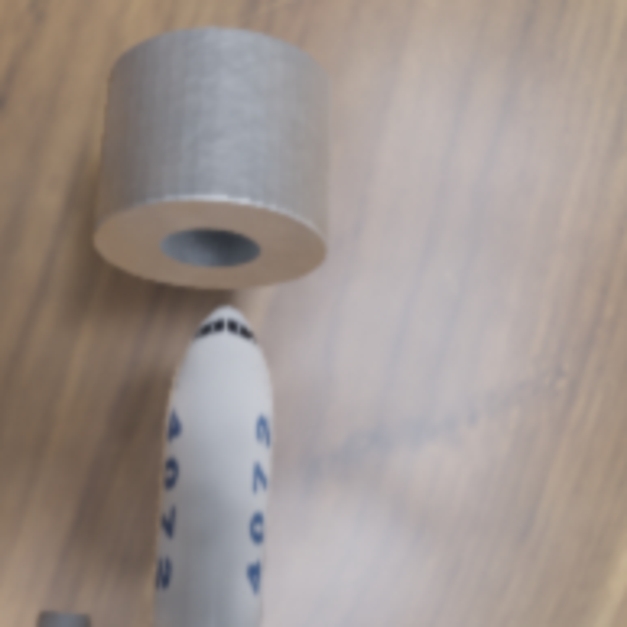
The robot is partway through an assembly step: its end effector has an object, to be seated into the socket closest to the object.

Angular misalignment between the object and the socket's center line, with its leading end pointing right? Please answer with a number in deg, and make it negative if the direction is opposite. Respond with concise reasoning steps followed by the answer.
Leading end at (227, 306)
30 mm back along its center line: (214, 493)
If it were straight, that would be at (217, 493)
The difference has a component of 2.2 px left
At about 6.63 px/mm, that's 2.2 / 6.63 = 0.3 mm
Its rear end leans asin(0.3 / 30) = 1° that way, so its leading end points right
Answer: +1

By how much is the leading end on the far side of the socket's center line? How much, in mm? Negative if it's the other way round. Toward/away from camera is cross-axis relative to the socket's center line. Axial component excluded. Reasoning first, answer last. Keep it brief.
Leading end at (227, 306), socket at (210, 248)
Gap along the axis ≈ 10.0 mm
Pushed straight in, it lands at (230, 248)
Its miss has a component of 1.7 px toward the camera
Scale that way ≈ 2.38 px/mm
Offset = 1.7 / 2.38 = 0.7 mm
Answer: -0.7

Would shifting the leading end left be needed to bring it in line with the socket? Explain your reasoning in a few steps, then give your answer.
Leading end at (227, 306), socket at (210, 248)
Gap along the axis ≈ 10.0 mm
Pushed straight in, it lands at (230, 248)
Its miss has a component of 20.5 px right
Scale that way ≈ 6.31 px/mm
Offset = 20.5 / 6.31 = 3.2 mm
Answer: Yes

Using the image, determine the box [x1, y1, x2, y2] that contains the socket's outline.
[159, 228, 260, 267]

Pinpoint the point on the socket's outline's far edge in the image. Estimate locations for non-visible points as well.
(209, 267)

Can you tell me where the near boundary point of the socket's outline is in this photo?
(210, 228)

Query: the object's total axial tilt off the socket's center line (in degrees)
1
